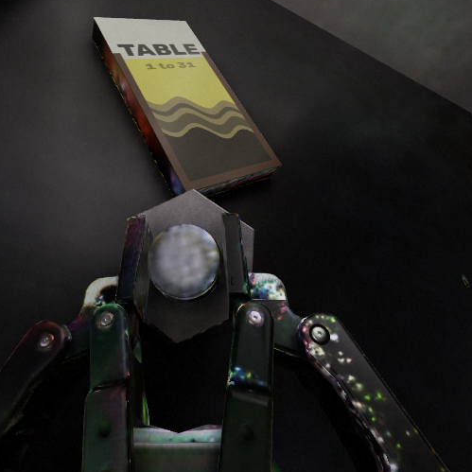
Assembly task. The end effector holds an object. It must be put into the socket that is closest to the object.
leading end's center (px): [186, 265]
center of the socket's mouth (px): [185, 261]
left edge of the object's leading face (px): [151, 265]
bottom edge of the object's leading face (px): [186, 303]
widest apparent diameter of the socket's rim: 78 px
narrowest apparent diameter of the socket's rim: 74 px

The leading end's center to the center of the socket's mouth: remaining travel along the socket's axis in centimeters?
Hard to tell from nearly end-on: about 0.00 to 1.40 cm. A side view would settle it.
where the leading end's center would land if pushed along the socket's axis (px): [187, 265]
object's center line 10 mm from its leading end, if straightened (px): [183, 263]

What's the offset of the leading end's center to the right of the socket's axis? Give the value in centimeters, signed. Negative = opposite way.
+0.11

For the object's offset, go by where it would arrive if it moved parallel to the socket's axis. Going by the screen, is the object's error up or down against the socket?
The error is down on the screen.

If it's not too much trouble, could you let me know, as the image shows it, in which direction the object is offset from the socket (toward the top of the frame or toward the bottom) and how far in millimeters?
Toward the bottom of the frame, 1.9 mm

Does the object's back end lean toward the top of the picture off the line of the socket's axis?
yes

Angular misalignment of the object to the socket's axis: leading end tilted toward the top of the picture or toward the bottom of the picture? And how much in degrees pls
4° down
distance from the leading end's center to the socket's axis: 0.22 cm
